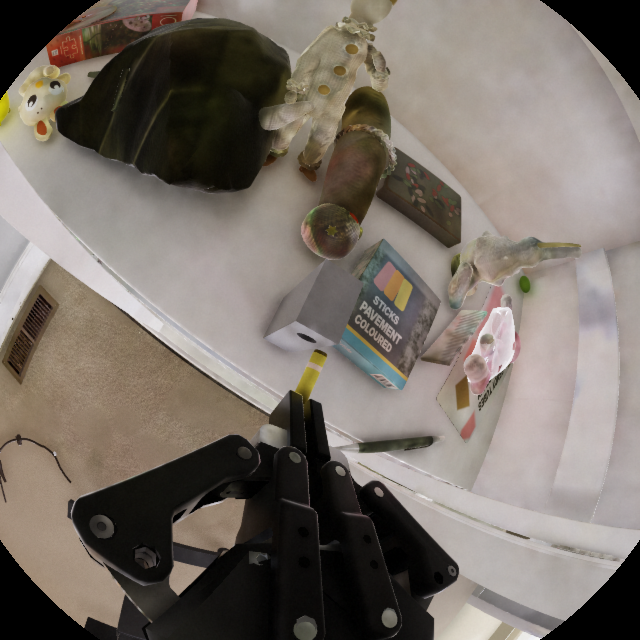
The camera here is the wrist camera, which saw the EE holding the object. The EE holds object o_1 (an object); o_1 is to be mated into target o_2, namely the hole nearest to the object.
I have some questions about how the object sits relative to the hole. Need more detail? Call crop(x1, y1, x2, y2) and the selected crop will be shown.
crop(280, 320, 380, 420)
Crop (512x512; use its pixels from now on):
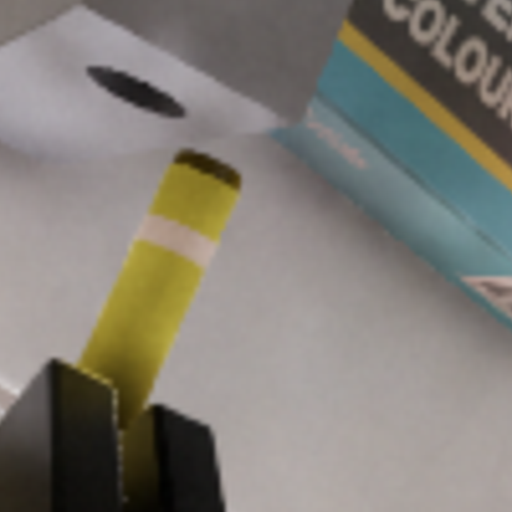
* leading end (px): (211, 163)
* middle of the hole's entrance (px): (136, 92)
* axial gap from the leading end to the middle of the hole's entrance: 2.9 mm
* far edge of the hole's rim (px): (133, 104)
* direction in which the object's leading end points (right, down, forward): [0.40, -0.86, 0.31]
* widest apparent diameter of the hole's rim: 110 px
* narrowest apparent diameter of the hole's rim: 26 px
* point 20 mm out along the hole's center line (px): (53, 271)
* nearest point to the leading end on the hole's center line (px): (124, 118)
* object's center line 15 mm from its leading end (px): (151, 295)
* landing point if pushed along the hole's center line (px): (222, 138)
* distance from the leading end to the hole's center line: 10.3 mm
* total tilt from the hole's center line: 0°
